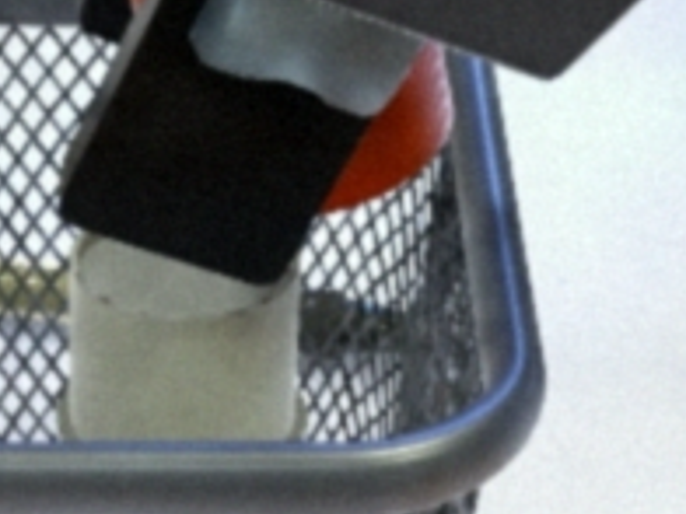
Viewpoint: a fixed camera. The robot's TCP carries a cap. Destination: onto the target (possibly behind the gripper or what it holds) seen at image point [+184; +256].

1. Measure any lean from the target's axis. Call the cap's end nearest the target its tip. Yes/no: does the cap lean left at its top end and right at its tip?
yes
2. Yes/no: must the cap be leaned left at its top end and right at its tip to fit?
no
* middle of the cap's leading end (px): (309, 131)
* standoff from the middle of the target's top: 20.9 mm
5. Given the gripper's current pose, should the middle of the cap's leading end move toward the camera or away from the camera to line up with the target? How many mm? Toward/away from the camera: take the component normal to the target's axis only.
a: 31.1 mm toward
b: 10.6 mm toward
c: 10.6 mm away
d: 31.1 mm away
c
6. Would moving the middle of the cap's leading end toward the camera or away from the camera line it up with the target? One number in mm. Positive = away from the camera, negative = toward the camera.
10.6
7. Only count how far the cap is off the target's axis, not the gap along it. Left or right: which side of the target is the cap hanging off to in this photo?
right
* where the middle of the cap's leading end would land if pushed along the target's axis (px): (302, 316)
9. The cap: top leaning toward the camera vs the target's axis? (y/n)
yes
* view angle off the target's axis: 58°
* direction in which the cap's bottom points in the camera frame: [0.17, 0.77, 0.61]
